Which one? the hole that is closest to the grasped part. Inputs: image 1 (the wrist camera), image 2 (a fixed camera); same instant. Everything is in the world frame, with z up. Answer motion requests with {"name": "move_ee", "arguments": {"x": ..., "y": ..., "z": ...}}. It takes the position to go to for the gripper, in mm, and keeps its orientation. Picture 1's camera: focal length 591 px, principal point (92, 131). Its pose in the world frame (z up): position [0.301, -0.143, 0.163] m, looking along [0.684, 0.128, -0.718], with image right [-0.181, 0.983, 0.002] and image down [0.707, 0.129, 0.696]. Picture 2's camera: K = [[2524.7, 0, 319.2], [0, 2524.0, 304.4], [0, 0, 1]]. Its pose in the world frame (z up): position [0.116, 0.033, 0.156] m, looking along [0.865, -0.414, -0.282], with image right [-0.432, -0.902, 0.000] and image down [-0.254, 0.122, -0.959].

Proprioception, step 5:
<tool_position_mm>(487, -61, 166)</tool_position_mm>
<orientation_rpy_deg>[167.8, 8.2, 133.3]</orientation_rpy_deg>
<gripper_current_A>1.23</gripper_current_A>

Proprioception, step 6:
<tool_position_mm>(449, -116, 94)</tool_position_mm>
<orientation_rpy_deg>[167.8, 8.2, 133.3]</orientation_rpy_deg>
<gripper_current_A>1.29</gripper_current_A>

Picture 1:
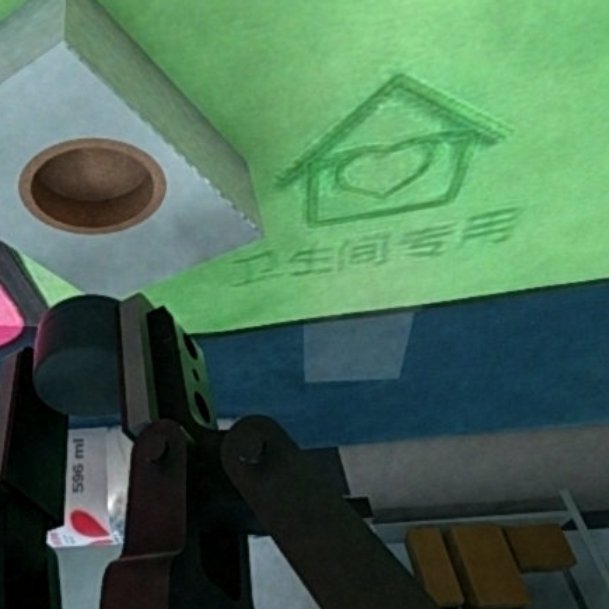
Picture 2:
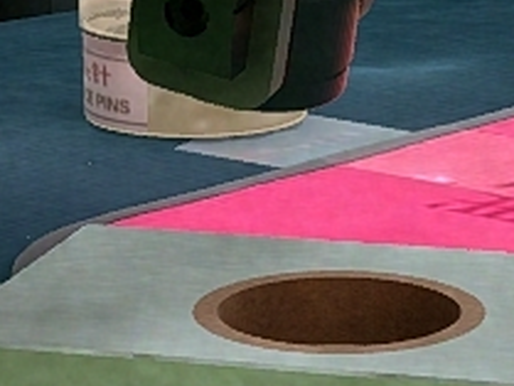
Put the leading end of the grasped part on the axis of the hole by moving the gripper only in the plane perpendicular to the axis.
{"name": "move_ee", "arguments": {"x": 426, "y": -120, "z": 94}}
